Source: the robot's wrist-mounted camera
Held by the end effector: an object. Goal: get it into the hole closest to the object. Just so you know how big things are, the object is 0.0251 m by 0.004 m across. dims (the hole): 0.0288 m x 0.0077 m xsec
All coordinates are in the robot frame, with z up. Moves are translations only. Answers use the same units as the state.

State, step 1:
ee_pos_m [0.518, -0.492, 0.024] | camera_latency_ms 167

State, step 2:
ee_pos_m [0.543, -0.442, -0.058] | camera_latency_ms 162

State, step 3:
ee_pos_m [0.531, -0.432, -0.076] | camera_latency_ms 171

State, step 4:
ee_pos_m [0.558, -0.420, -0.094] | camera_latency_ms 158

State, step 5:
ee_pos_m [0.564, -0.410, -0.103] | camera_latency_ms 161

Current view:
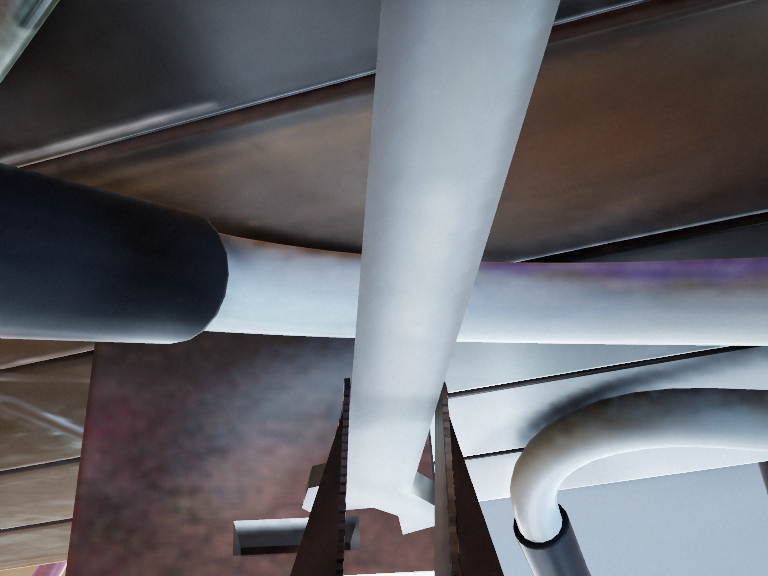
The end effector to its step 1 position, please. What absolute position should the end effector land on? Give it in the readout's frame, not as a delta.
[0.518, -0.492, 0.024]
